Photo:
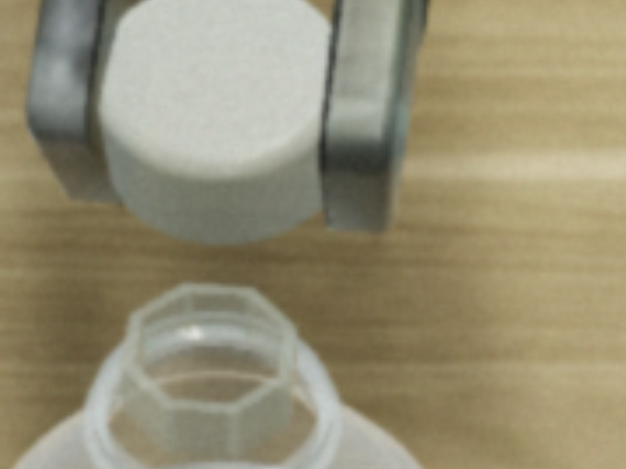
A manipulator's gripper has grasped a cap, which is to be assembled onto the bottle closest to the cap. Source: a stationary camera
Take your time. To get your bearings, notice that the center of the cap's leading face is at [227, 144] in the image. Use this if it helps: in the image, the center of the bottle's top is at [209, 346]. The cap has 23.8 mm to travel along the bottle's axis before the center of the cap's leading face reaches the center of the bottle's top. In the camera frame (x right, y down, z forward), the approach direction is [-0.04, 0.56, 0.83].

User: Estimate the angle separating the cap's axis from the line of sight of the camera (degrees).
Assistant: 40°
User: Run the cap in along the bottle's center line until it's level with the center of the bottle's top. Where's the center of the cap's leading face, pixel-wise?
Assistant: [230, 306]
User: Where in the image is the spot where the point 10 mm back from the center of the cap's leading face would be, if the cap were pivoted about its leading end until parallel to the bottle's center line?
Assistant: [225, 66]
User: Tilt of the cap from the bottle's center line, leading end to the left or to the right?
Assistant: Right
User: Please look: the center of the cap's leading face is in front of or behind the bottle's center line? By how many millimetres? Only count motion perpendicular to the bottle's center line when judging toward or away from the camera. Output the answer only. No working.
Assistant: Behind, 5.9 mm
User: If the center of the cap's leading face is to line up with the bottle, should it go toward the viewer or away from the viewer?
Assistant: Toward
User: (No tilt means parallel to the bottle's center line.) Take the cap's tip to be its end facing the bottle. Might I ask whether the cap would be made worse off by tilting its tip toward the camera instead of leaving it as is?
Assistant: No
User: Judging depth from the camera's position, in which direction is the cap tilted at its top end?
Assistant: Toward the camera's position
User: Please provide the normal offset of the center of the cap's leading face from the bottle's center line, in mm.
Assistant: 6.4 mm
